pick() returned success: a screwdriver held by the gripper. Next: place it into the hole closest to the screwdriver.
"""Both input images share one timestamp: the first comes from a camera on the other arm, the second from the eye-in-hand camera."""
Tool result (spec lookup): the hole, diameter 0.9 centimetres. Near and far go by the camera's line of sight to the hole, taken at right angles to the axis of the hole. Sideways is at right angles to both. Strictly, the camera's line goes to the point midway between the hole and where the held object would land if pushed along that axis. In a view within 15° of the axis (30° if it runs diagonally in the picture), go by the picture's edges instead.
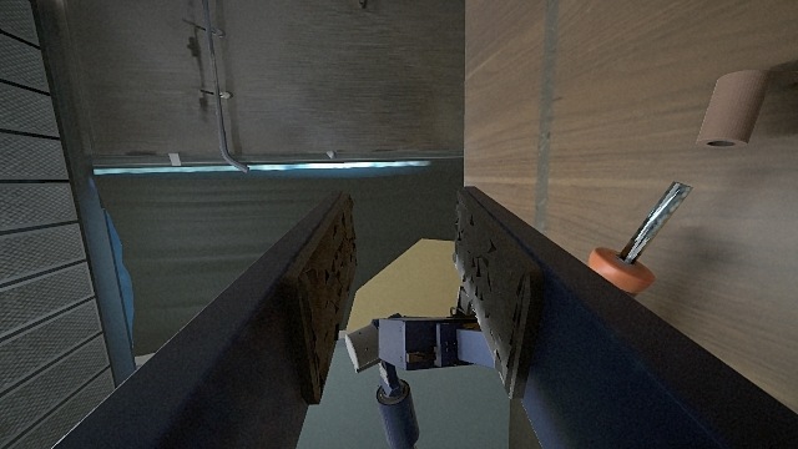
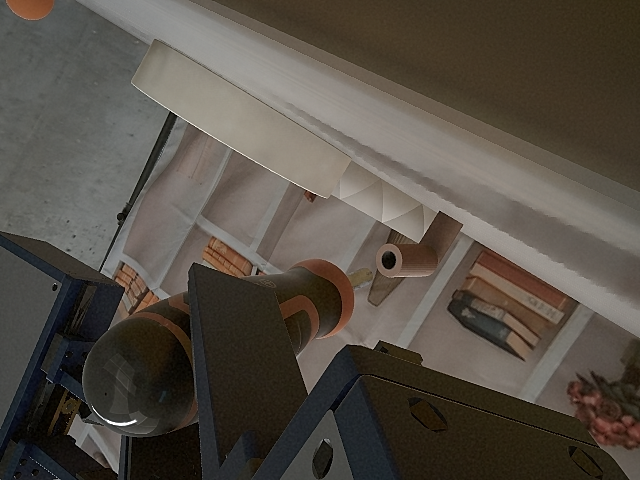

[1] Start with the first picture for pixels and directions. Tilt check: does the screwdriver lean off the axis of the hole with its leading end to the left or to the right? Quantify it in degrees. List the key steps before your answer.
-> Leading end at (683, 184)
50 mm back along its center line: (624, 262)
If it were straight, that would be at (651, 276)
The difference has a component of 31.6 px to the left
At about 2.34 px/mm, that's 31.6 / 2.34 = 13.5 mm
Its rear end leans asin(13.5 / 50) = 16° that way, so its leading end points to the right
=> 16° right
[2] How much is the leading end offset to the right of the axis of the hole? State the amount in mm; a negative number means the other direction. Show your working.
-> Leading end at (683, 184), hole at (720, 143)
Gap along the axis ≈ 21.4 mm
Pushed straight in, it lands at (697, 142)
Its miss has a component of 23.1 px to the left
Scale that way ≈ 2.91 px/mm
Offset = 23.1 / 2.91 = 7.9 mm
=> -7.9
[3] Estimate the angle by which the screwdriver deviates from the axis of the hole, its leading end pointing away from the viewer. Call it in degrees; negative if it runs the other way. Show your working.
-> If it were straight, the screwdriver would be seen about 80° from end-on
It's seen about 92° from end-on
Its rear end leans 92 - 80 = 12° away from the viewer, so its leading end points toward the viewer
=> -12
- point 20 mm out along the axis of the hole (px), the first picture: (706, 184)
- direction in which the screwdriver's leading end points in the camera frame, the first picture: [0.26, -0.86, -0.44]
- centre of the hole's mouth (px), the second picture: (388, 260)
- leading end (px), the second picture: (365, 276)
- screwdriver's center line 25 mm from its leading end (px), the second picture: (343, 285)
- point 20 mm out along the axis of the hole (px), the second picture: (363, 260)
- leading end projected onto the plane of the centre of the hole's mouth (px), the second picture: (392, 275)
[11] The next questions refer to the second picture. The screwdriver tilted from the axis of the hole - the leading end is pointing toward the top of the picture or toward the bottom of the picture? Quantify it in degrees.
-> 9° up
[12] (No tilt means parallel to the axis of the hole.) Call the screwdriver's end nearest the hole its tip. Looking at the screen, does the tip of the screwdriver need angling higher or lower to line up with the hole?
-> Lower
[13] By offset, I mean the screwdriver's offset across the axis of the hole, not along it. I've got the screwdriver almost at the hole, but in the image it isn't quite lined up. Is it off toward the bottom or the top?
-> bottom
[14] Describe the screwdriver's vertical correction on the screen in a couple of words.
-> Move it up
